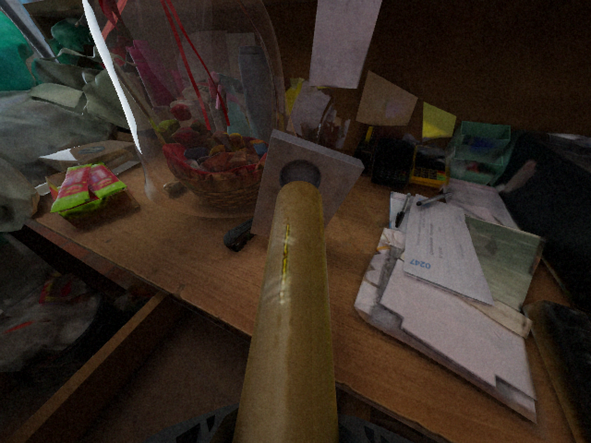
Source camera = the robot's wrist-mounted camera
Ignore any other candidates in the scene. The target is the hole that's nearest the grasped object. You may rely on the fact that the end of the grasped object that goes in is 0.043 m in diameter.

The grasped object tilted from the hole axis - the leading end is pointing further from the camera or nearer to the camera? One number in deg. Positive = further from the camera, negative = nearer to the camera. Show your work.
Leading end at (299, 198)
50 mm back along its center line: (297, 241)
If it were straight, that would be at (298, 237)
The difference has a component of 4.1 px further from the camera
At about 0.84 px/mm, that's 4.1 / 0.84 = 4.9 mm
Its tail end leans asin(4.9 / 50) = 6° that way, so its leading end points nearer to the camera
=> -6
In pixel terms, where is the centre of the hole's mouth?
(299, 179)
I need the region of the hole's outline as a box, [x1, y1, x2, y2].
[279, 159, 320, 196]
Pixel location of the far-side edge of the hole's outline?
(299, 196)
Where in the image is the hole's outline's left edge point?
(279, 179)
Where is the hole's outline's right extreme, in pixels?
(320, 180)
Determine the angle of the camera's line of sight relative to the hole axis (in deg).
31
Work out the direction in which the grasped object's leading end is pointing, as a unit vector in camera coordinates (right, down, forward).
[0.05, -0.76, 0.64]
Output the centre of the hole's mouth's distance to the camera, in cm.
19.8 cm
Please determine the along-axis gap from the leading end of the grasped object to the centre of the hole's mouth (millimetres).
35.2
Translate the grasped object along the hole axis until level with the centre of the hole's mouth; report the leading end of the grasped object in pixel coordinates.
(300, 179)
